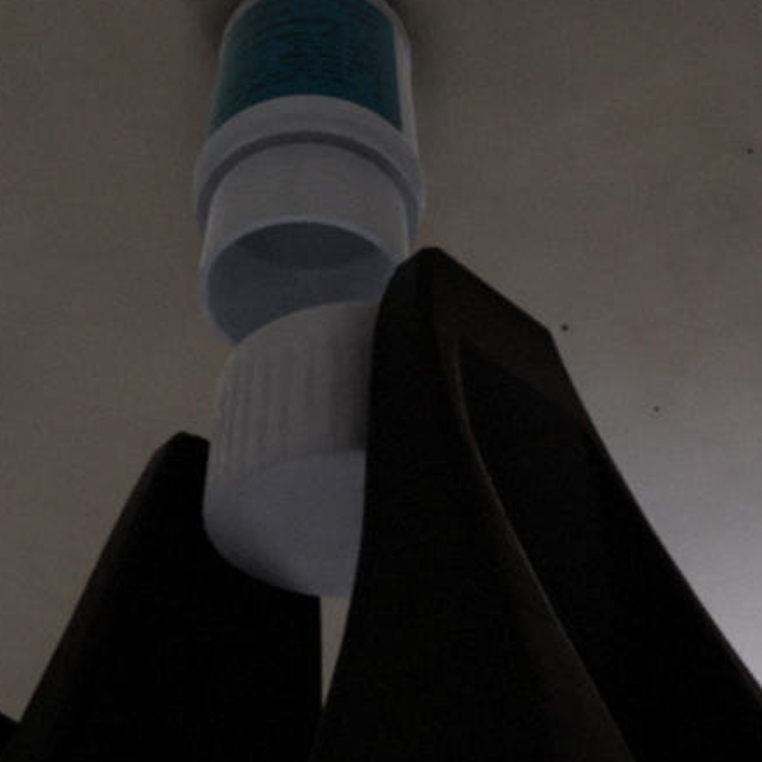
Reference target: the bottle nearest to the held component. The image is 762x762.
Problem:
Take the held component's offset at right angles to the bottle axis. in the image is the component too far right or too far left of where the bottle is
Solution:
too far right

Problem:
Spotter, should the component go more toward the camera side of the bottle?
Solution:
No

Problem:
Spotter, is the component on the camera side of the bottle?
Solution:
Yes

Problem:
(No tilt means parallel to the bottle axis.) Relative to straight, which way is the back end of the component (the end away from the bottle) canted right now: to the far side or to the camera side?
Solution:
Far side
